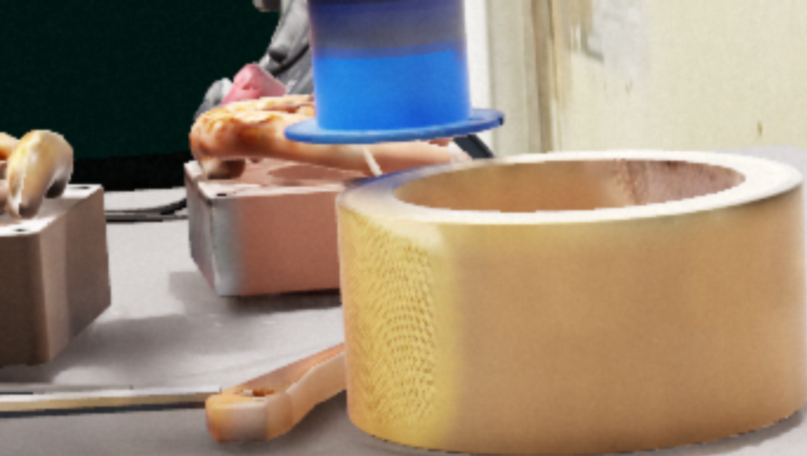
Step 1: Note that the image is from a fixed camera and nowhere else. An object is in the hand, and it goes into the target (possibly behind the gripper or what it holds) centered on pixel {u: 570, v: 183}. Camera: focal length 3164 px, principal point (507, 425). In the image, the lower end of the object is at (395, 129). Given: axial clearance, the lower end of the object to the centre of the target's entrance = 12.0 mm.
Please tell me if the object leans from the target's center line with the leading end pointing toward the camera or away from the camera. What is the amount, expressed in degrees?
0°
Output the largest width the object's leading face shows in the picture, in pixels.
222 px
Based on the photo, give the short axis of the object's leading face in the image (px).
26 px
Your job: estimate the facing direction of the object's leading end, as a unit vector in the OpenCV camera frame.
[0.06, 0.98, 0.21]
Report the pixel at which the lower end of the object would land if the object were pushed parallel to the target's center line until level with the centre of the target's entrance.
(398, 182)
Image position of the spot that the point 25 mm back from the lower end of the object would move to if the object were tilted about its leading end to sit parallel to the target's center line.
(389, 18)
